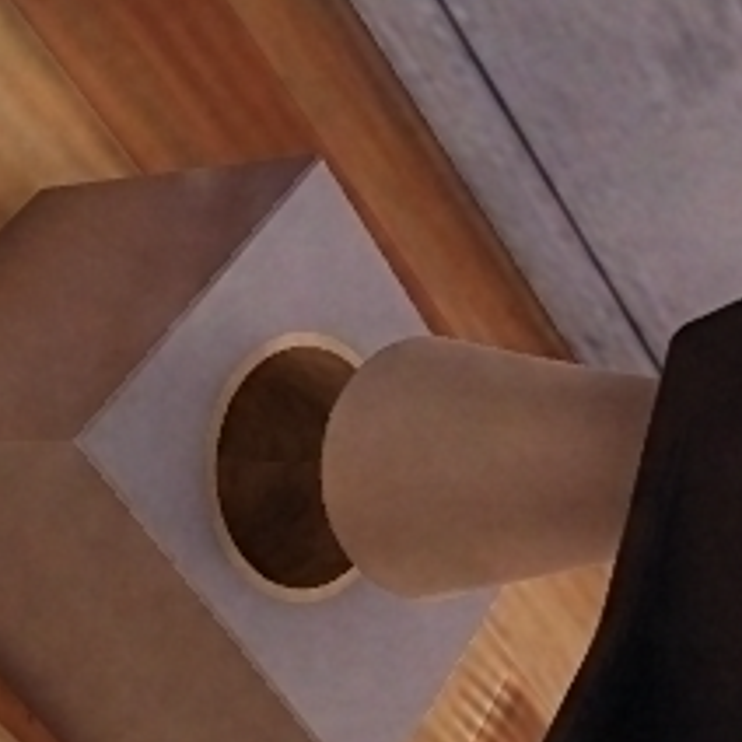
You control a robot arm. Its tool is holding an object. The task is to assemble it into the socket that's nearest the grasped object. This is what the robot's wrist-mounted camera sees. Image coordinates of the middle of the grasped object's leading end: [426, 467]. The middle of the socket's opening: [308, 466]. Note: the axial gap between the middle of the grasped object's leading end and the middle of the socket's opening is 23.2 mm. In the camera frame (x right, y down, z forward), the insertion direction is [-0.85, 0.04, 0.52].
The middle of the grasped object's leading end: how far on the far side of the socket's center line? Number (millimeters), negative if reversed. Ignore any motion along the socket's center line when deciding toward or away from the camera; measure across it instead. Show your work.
Leading end at [426, 467], socket at [308, 466]
Gap along the axis ≈ 23.2 mm
Pushed straight in, it lands at [246, 468]
Its miss has a component of 61.8 px towards the camera
Scale that way ≈ 7.32 px/mm
Offset = 61.8 / 7.32 = 8.4 mm
Final answer: -8.4
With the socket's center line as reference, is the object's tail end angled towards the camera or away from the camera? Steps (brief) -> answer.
Leading end at [426, 467]
20 mm back along its center line: [577, 466]
If it were straight, that would be at [604, 466]
The difference has a component of 24.3 px towards the camera
At about 6.91 px/mm, that's 24.3 / 6.91 = 3.5 mm
Its tail end leans asin(3.5 / 20) = 10° that way, so its leading end points away from the camera
Final answer: towards
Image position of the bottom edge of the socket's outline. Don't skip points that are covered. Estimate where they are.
[307, 589]
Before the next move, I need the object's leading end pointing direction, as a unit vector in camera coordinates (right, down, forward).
[-0.75, 0.05, 0.66]
